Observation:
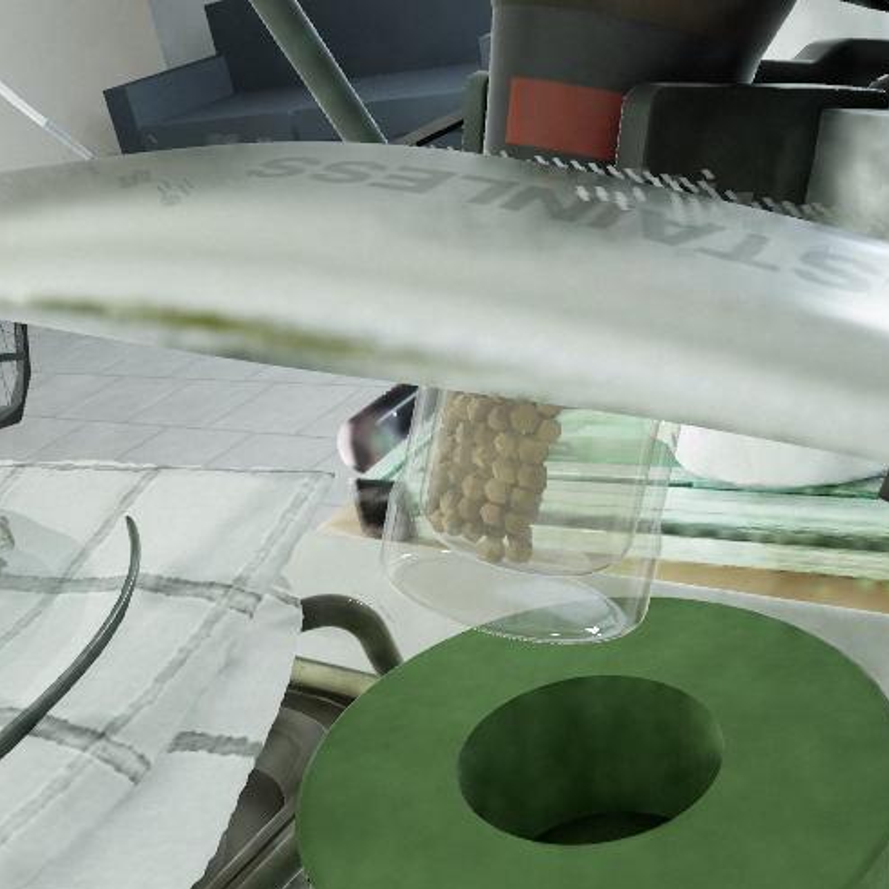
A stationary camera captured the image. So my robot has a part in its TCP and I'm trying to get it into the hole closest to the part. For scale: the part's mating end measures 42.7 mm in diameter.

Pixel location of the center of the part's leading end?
(509, 595)
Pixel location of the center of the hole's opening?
(587, 752)
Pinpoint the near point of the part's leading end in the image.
(525, 645)
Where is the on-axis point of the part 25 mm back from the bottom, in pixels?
(541, 441)
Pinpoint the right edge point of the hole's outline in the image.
(720, 728)
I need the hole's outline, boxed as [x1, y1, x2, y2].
[457, 675, 723, 844]
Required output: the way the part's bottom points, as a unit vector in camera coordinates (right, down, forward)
[-0.18, 0.93, 0.31]
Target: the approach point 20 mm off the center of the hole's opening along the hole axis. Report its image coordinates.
(569, 651)
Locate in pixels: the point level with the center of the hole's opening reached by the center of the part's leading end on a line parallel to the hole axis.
(538, 738)
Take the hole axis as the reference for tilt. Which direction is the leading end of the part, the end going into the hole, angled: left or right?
left
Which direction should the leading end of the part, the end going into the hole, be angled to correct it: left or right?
right
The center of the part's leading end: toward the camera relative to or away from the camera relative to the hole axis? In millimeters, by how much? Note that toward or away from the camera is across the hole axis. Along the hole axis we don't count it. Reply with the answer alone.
6.1 mm away
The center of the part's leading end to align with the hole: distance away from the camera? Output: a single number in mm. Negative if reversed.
-6.1
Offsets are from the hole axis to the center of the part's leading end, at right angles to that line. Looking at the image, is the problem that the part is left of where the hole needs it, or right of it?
It's left of it.
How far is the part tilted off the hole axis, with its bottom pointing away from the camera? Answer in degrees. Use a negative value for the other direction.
-10.5
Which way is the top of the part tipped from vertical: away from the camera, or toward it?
away
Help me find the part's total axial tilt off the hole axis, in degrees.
24.0
